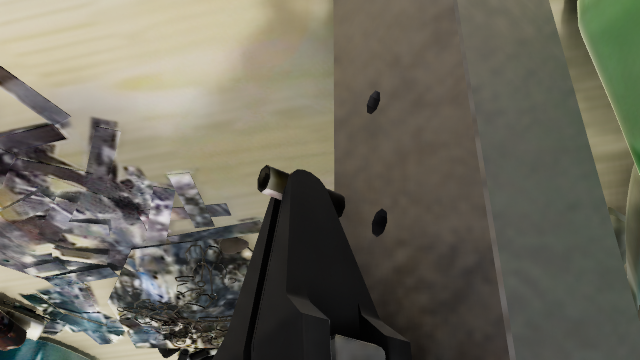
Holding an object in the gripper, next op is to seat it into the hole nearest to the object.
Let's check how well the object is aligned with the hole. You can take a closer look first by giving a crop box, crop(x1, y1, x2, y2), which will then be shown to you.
crop(200, 100, 440, 340)
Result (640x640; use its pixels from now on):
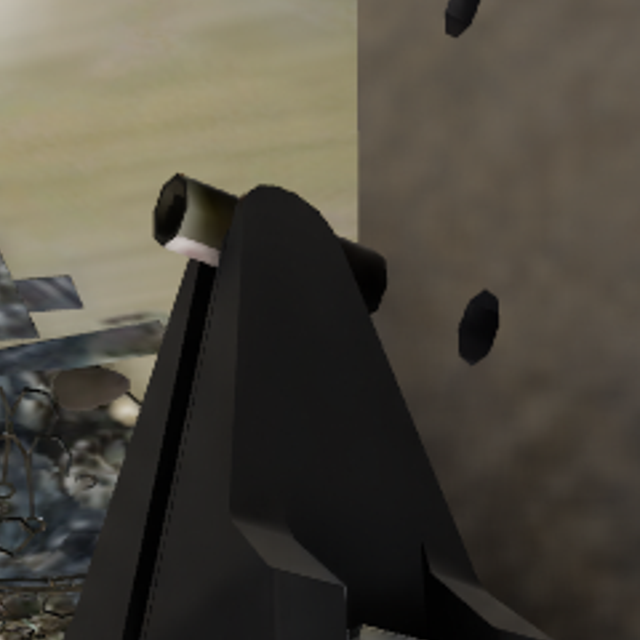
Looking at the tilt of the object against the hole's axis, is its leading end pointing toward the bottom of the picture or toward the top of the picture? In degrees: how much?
up, 0.5 degrees
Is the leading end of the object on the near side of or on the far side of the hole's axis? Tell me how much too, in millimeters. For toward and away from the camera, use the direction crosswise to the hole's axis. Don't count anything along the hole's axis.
near side, 3 mm
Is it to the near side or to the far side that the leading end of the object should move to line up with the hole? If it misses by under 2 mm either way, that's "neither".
far side
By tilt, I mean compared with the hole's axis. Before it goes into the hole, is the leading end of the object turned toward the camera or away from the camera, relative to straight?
away
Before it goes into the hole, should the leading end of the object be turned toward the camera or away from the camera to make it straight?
toward
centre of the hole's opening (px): x=478, y=327
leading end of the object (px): x=368, y=284
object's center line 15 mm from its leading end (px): x=188, y=216
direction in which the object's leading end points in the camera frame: [0.80, 0.32, 0.51]
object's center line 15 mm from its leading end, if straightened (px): x=181, y=212
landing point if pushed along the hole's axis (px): x=496, y=334
